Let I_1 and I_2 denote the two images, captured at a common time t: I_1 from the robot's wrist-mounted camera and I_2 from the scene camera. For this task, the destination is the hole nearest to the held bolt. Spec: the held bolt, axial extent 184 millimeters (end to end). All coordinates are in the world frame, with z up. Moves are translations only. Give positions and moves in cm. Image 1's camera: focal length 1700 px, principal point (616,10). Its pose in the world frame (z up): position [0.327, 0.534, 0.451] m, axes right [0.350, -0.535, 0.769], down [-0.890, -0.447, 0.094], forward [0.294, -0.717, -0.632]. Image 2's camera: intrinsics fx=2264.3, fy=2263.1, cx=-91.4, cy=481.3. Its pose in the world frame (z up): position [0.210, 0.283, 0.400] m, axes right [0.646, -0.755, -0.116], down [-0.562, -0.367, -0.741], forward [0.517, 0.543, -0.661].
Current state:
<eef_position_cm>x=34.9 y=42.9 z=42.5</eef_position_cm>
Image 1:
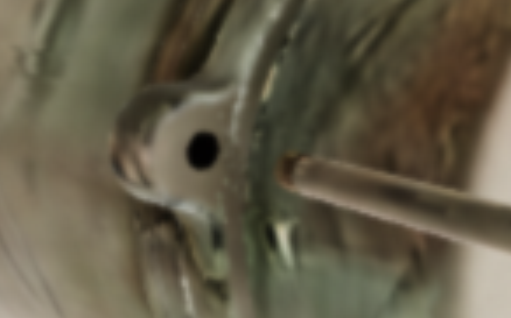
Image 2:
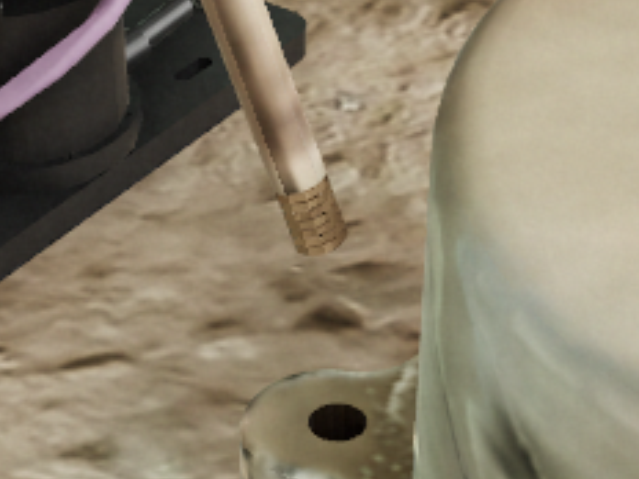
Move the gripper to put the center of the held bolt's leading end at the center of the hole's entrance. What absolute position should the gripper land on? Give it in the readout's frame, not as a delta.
x=34.9 y=42.7 z=40.3

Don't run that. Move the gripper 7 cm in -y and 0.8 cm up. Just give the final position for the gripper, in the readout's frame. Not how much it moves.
x=34.9 y=35.9 z=43.3
